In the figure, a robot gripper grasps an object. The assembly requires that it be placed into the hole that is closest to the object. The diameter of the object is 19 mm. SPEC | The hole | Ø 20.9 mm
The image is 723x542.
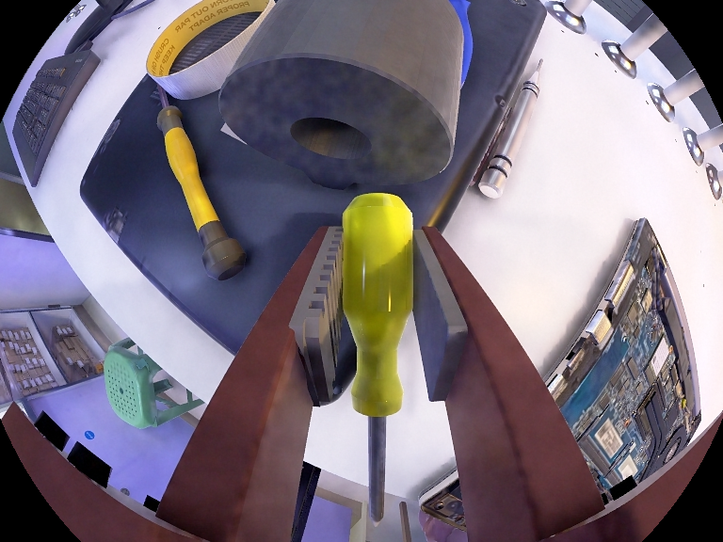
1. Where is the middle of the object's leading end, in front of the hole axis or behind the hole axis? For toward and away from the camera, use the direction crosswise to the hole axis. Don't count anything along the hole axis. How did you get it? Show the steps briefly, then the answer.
Leading end at (377, 199), hole at (330, 140)
Gap along the axis ≈ 9.6 mm
Pushed straight in, it lands at (384, 168)
Its miss has a component of 14.4 px away from the viewer
Scale that way ≈ 1.56 px/mm
Offset = 14.4 / 1.56 = 9.2 mm
Answer: behind
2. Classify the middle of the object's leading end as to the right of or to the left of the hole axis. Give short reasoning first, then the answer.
Leading end at (377, 199), hole at (330, 140)
Gap along the axis ≈ 9.6 mm
Pushed straight in, it lands at (384, 168)
Its miss has a component of 59.5 px to the right
Scale that way ≈ 3.79 px/mm
Offset = 59.5 / 3.79 = 15.7 mm
Answer: right
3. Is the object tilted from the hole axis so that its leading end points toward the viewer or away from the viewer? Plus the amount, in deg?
away, 3°
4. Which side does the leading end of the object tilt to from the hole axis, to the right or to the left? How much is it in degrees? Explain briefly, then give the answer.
Leading end at (377, 199)
50 mm back along its center line: (377, 381)
If it were straight, that would be at (335, 376)
The difference has a component of 40.7 px to the right
At about 3.56 px/mm, that's 40.7 / 3.56 = 11.4 mm
Its back end leans asin(11.4 / 50) = 13° that way, so its leading end points to the left
Answer: left, 13°
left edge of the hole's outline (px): (290, 132)
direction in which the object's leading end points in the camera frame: [0.00, -1.00, 0.04]
